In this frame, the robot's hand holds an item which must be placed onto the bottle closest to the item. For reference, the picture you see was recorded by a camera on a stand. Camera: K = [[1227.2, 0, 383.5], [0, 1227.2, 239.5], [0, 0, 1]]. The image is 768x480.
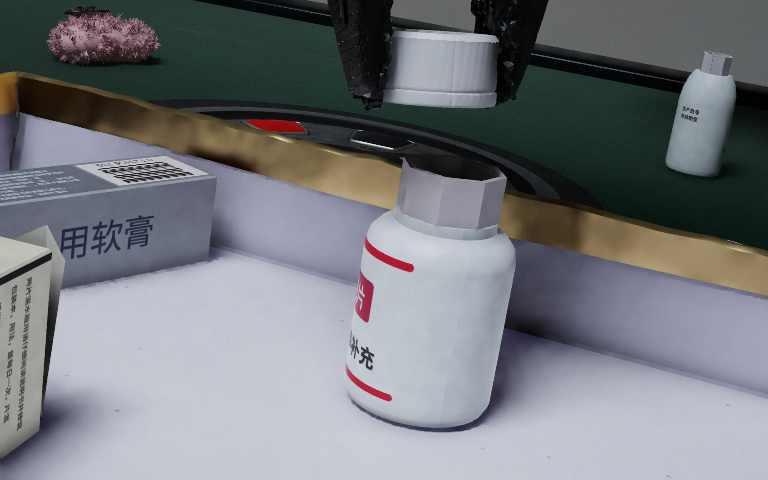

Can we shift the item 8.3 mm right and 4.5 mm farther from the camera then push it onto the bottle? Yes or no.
No. Tilt the item's top 5 deg right and 6 deg closer to the camera, pivoting on its lower end. Then make that move, and slide it straight on.
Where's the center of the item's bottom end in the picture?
(429, 101)
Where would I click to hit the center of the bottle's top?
(454, 167)
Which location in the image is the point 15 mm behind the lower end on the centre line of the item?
(434, 33)
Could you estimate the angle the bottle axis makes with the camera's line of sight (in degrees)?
76 deg
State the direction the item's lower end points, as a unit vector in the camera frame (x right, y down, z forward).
[-0.06, 0.98, 0.19]
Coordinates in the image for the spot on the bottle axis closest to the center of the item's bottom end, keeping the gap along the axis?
(466, 103)
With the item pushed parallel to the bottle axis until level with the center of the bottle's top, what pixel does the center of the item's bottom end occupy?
(418, 165)
